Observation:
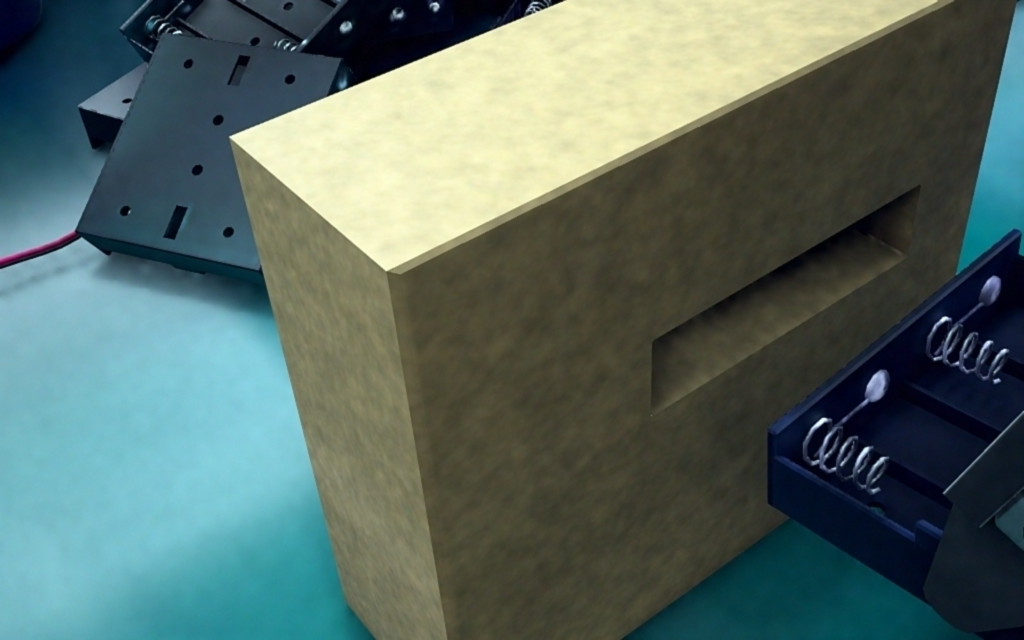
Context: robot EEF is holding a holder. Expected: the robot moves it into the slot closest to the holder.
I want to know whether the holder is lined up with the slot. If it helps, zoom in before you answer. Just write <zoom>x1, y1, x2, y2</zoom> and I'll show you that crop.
<zoom>464, 40, 1024, 600</zoom>
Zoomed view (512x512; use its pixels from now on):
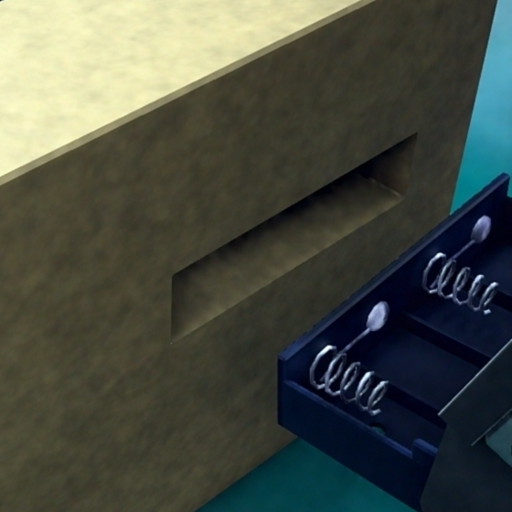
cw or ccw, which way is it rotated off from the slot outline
ccw
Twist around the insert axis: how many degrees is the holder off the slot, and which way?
2°, counterclockwise
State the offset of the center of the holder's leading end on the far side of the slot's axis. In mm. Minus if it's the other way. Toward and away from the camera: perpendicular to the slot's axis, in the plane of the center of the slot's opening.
0
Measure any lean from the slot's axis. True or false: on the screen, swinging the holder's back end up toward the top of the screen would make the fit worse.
True
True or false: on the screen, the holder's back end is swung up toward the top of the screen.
True
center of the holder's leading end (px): (391,289)
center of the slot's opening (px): (299,233)
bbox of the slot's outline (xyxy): [170, 131, 418, 344]
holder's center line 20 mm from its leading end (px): (499,342)
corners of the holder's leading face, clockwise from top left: (272,353), (499,169), (489,237), (272,422)
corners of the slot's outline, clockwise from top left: (171,275), (418,131), (405,198), (170,344)
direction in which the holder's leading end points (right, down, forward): [-0.65, -0.40, 0.65]
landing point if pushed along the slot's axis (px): (299,231)
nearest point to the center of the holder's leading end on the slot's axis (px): (392,291)
